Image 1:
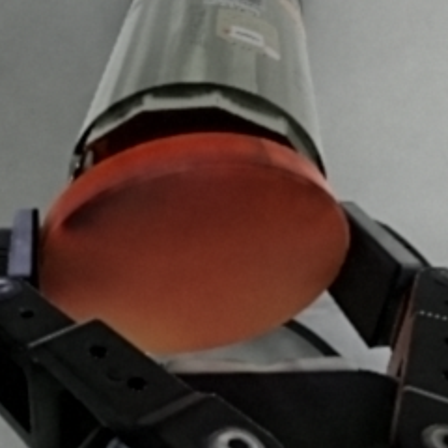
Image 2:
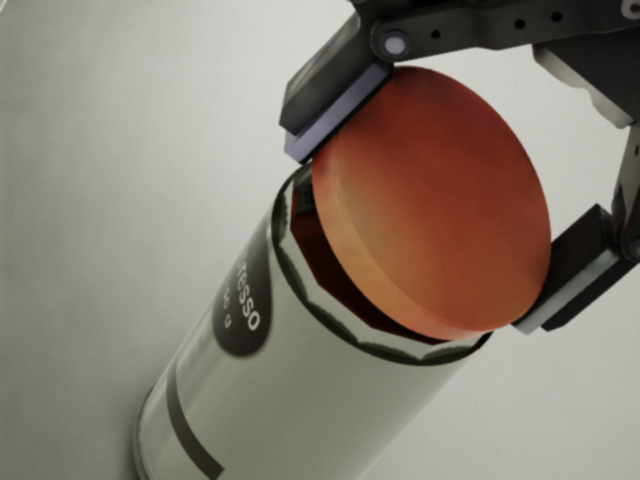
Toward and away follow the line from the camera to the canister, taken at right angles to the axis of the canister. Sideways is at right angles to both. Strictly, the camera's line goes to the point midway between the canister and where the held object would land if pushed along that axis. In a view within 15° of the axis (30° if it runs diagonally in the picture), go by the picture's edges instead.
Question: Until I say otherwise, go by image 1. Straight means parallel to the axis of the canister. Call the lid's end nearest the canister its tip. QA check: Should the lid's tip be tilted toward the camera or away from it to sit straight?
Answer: The tip should be tilted 7° away from the camera.
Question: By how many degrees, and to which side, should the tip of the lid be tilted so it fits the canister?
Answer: 15° to the right
